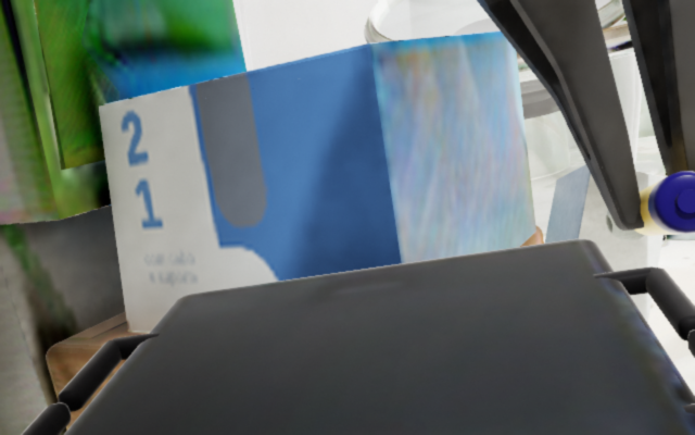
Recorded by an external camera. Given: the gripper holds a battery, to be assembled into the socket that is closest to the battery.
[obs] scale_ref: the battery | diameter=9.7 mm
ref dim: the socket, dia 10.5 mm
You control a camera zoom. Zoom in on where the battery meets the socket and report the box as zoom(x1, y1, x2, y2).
zoom(535, 150, 695, 310)
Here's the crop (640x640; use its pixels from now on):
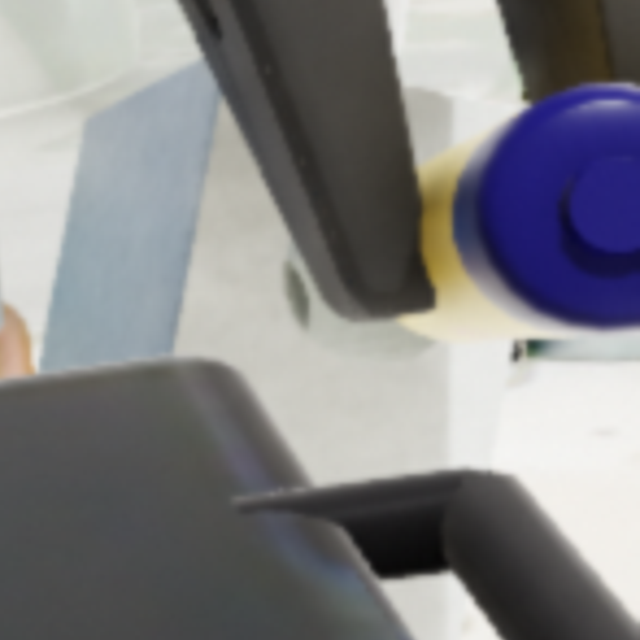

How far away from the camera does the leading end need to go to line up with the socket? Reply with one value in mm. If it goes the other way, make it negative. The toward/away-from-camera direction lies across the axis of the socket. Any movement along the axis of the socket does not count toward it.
3.1

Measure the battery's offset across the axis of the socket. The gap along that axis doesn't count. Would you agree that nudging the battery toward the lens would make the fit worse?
Yes

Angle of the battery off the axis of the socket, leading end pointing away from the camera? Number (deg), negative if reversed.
15
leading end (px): (460, 250)
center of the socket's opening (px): (373, 277)
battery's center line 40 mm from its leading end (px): (609, 209)
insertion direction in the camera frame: [0.02, 0.09, 1.00]
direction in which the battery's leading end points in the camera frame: [0.28, 0.03, 0.96]
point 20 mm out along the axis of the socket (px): (519, 242)
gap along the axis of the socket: 19.9 mm
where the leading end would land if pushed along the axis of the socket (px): (321, 284)
